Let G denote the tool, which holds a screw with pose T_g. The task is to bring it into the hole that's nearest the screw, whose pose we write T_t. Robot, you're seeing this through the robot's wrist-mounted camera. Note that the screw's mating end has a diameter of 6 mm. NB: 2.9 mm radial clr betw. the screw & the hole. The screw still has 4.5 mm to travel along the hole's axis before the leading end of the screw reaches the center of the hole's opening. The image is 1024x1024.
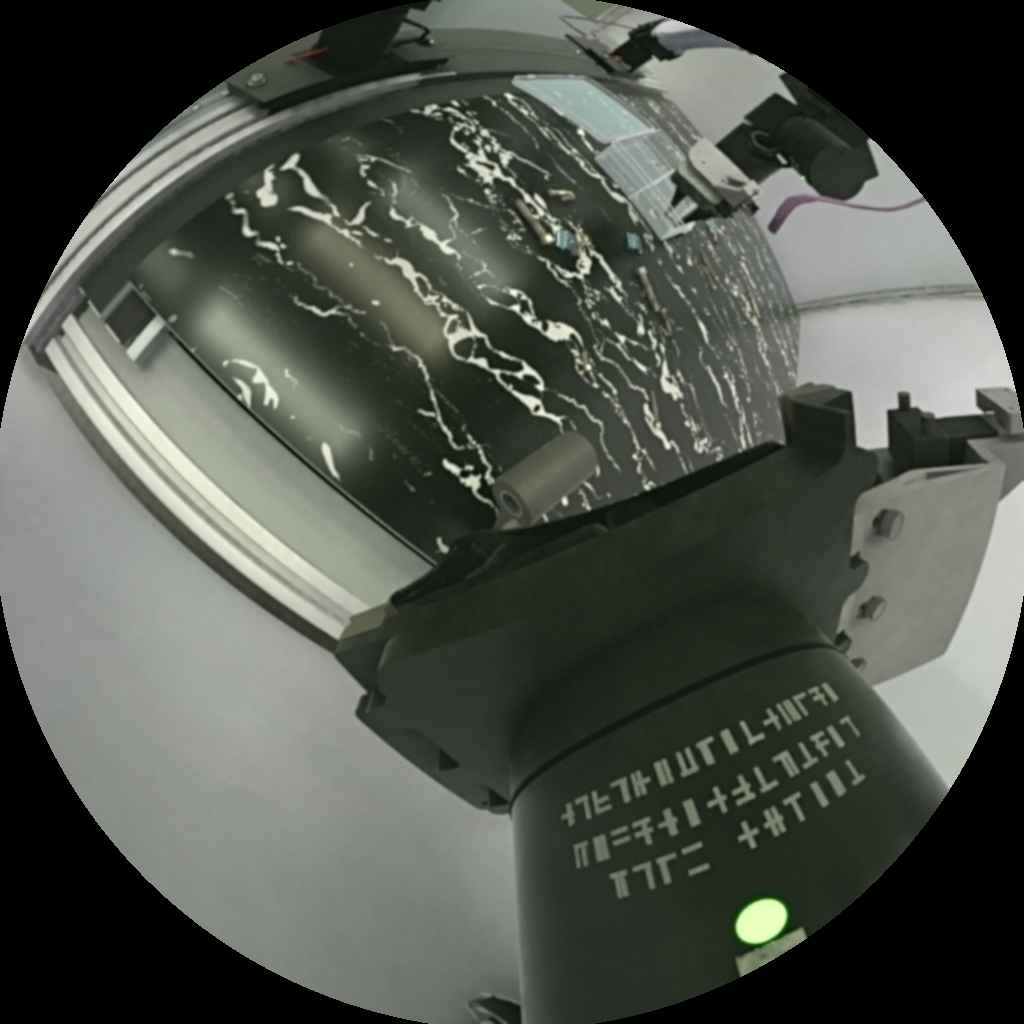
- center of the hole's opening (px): (510, 503)
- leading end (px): (516, 523)
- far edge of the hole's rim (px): (506, 507)
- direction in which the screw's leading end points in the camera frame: [0.72, -0.57, 0.40]
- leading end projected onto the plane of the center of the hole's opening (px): (524, 517)

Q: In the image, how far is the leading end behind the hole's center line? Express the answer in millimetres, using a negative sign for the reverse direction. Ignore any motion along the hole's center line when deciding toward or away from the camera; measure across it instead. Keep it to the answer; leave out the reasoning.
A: -2

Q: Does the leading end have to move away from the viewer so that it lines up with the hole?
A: yes
